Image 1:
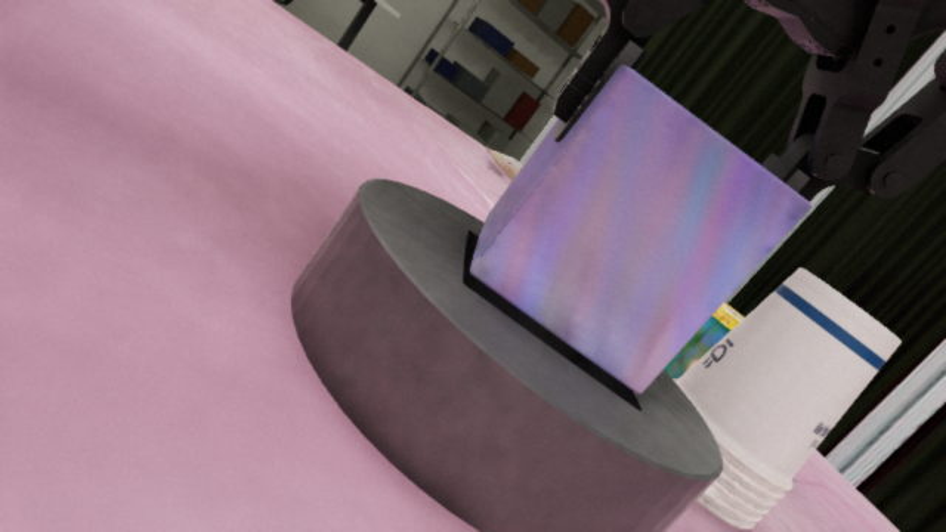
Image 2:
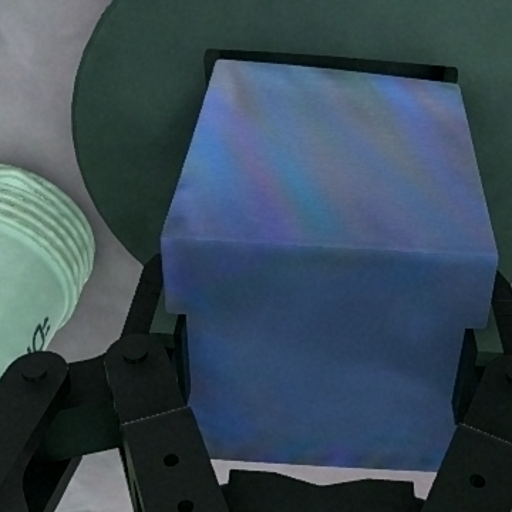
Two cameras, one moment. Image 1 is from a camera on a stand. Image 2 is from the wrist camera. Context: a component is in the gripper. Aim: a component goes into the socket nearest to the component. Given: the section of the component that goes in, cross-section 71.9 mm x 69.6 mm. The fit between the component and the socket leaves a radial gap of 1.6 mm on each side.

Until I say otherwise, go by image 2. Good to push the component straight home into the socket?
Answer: Not yet. Tilt the component's rear end 5.3° away from the camera, pivoting on its leading end. Turn it 2.2° counterclockwise, as seen from its rear end. Then slide it straight in.

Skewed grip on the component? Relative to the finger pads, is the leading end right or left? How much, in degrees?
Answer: Left, 0.3°
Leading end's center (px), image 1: (554, 294)
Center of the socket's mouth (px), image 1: (545, 309)
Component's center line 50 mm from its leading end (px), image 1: (643, 184)
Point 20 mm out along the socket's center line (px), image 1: (579, 267)
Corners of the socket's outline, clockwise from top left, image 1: (469, 229), (607, 329), (642, 412), (457, 281)
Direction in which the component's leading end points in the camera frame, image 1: [-0.57, 0.76, 0.33]
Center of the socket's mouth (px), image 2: (326, 164)
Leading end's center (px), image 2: (328, 177)
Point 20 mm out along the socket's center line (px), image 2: (324, 205)
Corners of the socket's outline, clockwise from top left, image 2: (204, 48), (467, 61), (429, 261), (213, 246)
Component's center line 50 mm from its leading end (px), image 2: (327, 285)
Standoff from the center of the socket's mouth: 6.4 mm
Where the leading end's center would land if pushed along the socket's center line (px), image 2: (328, 164)
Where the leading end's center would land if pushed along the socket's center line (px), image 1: (543, 308)
